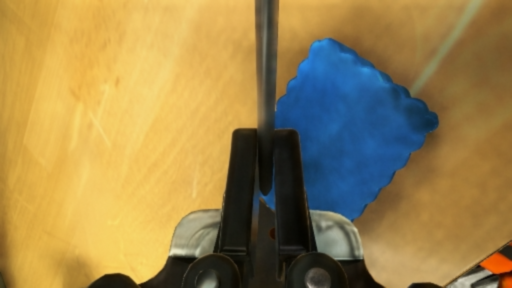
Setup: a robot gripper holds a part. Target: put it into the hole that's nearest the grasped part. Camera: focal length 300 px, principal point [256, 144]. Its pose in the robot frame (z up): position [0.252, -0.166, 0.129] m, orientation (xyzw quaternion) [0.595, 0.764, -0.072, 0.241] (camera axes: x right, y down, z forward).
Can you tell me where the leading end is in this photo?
[265, 194]

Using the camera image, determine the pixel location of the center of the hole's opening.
[277, 233]

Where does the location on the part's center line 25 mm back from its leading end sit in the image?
[264, 142]

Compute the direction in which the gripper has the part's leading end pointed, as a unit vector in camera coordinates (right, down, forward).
[0.04, 0.69, 0.72]

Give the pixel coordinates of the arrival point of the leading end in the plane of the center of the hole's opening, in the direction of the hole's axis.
[264, 242]

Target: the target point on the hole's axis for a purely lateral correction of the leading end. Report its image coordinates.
[279, 185]

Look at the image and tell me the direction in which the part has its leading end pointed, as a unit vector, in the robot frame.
[0.85, -0.06, -0.53]

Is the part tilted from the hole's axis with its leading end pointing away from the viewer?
yes

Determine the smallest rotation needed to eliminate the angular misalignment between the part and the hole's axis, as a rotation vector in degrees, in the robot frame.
[1, -8, 2]

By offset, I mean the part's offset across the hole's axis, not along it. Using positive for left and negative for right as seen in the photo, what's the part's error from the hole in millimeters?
+4.7 mm

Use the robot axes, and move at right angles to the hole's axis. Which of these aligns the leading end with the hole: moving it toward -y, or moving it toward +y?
+y

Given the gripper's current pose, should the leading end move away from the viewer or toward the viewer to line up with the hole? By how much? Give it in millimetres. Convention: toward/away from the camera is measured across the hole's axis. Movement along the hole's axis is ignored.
4.3 mm away

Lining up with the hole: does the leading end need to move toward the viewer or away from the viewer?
away

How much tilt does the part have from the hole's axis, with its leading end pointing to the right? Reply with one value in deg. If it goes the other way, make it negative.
+1.0

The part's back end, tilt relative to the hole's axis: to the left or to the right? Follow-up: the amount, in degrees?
1.0° left
